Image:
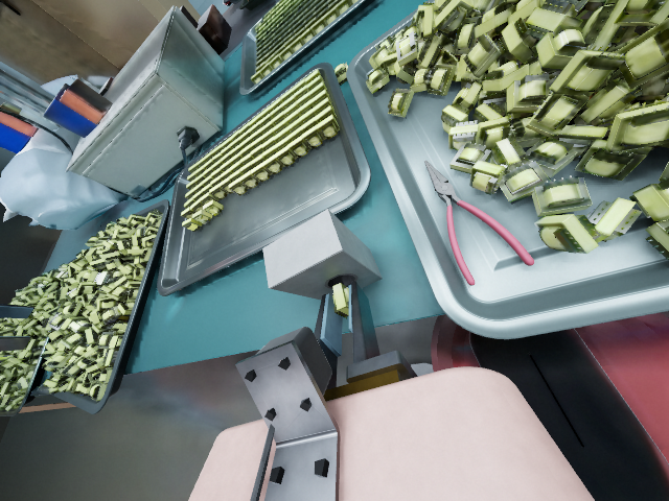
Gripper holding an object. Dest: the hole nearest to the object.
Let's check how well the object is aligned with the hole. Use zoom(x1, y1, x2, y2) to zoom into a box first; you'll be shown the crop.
zoom(300, 240, 410, 350)
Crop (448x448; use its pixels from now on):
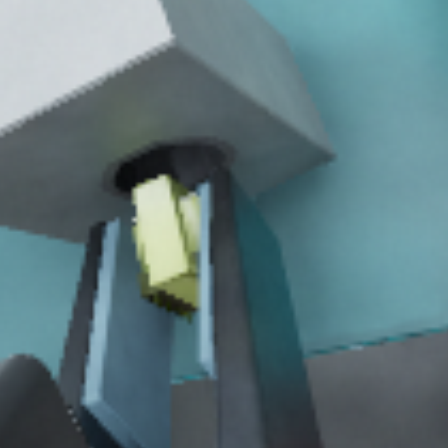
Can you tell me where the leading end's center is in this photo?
(179, 201)
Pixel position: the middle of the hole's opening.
(170, 170)
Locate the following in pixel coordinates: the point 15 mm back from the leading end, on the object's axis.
(194, 268)
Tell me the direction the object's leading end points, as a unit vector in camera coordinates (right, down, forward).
[-0.17, -0.78, 0.60]
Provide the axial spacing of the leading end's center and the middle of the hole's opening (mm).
6 mm
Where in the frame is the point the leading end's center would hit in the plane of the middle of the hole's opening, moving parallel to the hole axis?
(170, 174)
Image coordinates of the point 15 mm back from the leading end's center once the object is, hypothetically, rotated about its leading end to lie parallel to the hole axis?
(201, 270)
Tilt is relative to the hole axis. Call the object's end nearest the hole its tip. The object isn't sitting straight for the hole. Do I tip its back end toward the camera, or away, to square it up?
Away
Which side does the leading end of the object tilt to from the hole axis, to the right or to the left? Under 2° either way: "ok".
Right
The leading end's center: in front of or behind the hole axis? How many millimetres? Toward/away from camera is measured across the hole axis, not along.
Unclear from this view: probably between 1 mm in front and 11 mm behind. A closer look or another angle would help.
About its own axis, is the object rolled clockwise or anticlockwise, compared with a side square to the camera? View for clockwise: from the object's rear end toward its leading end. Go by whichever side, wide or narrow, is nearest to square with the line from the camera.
Anticlockwise
